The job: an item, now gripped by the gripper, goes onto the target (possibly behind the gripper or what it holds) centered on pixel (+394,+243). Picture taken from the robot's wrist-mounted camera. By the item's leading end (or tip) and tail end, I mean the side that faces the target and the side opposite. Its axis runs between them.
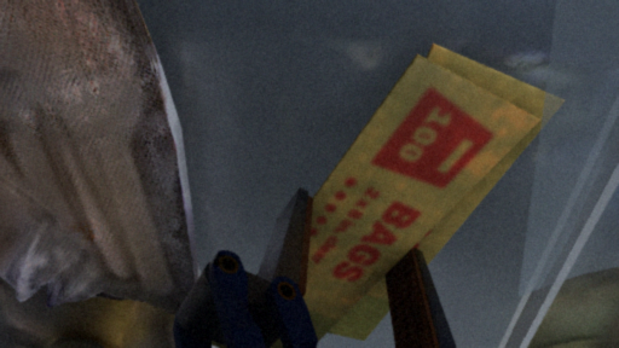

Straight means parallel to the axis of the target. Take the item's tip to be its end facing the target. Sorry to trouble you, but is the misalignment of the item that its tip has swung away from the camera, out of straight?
Yes
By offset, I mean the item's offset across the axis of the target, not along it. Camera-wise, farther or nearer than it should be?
Nearer
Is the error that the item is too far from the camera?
No
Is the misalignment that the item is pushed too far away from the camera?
No
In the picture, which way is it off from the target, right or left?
left
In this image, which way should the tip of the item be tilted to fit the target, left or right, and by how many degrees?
Right, 4 degrees
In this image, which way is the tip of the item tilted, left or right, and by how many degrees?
Left, 4 degrees
